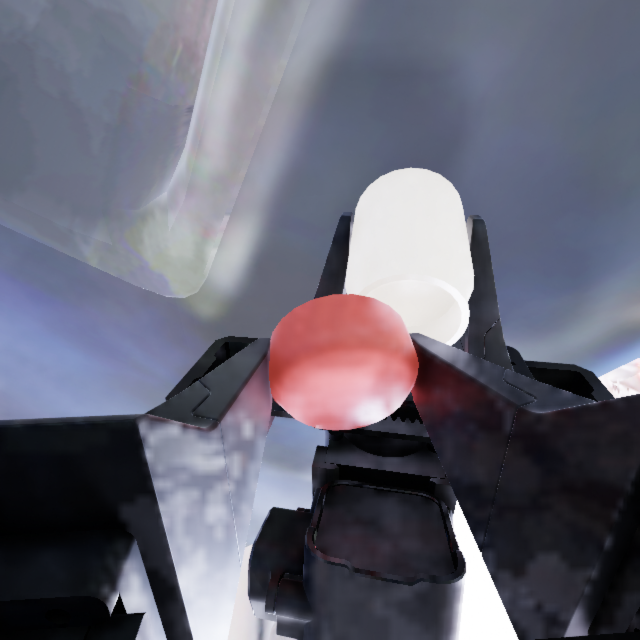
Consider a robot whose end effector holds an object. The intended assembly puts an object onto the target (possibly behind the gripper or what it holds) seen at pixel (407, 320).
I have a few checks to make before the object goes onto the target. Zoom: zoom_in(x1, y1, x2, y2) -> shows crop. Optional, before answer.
zoom_in(180, 110, 520, 450)
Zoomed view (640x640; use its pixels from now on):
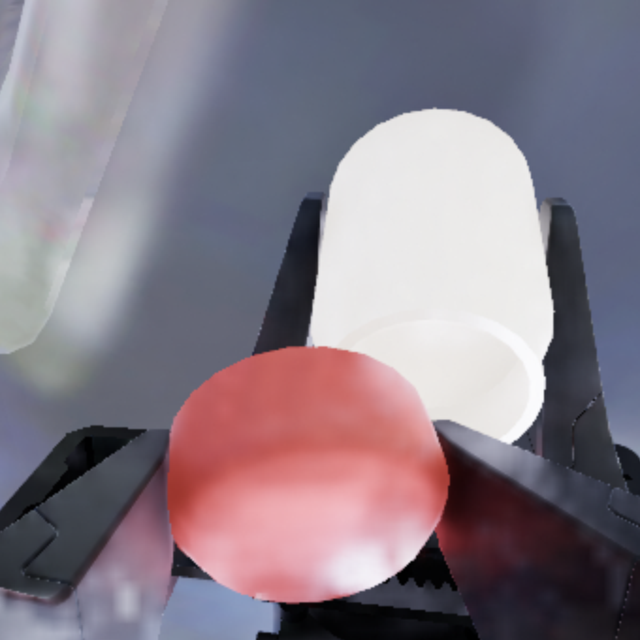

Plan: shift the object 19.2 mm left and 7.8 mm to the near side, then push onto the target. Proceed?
No. That move goes the wrong way. Swing the object's back end 14° left and 4° to the far side, pivoting on its leading end. Move the object 19.2 mm right and 7.8 mm to the near side. Then slide it straight on.
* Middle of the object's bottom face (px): [299, 450]
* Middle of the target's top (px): [427, 396]
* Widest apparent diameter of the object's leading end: 264 px
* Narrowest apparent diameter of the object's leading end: 183 px
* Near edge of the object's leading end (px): [297, 346]
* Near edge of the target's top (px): [443, 308]
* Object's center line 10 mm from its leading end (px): [306, 498]
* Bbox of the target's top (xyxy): [320, 310, 545, 465]
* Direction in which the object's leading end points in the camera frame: [-0.07, -0.66, 0.75]
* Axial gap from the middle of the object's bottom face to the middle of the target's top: 6.9 mm
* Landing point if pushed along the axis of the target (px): [304, 418]
